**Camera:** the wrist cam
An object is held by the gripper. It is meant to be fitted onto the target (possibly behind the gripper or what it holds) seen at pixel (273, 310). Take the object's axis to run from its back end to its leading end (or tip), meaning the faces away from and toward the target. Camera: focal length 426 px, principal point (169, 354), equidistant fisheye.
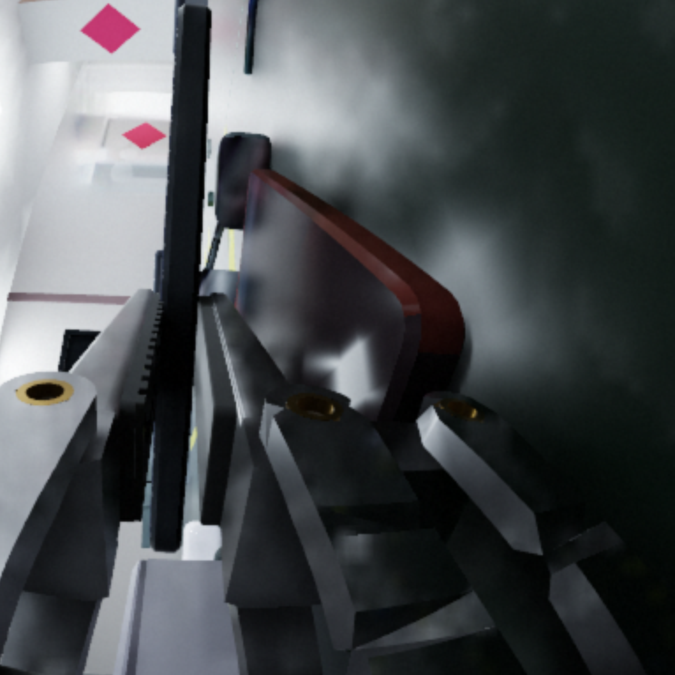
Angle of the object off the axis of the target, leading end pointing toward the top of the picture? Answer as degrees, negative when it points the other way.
0

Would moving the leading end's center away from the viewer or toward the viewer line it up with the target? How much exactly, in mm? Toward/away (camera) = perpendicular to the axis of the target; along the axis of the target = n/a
Hard to tell from this view: probably between 8.0 mm toward and 3.0 mm away. I'd look again from closer, or from another side.

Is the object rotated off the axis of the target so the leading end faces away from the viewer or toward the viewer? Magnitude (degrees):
Toward, 1°

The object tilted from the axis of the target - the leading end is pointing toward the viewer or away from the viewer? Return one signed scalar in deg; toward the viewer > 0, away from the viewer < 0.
1

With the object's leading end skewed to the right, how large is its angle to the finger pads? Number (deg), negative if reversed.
90

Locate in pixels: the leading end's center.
(191, 308)

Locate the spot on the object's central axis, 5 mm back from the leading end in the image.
(177, 307)

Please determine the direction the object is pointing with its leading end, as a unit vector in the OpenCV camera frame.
[1.00, 0.06, -0.01]

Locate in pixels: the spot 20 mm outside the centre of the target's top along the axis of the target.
(217, 307)

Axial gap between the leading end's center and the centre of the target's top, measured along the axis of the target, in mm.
28.6 mm

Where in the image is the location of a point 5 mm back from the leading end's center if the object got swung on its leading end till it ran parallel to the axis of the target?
(177, 307)

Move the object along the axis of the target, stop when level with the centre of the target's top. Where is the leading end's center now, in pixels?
(270, 313)
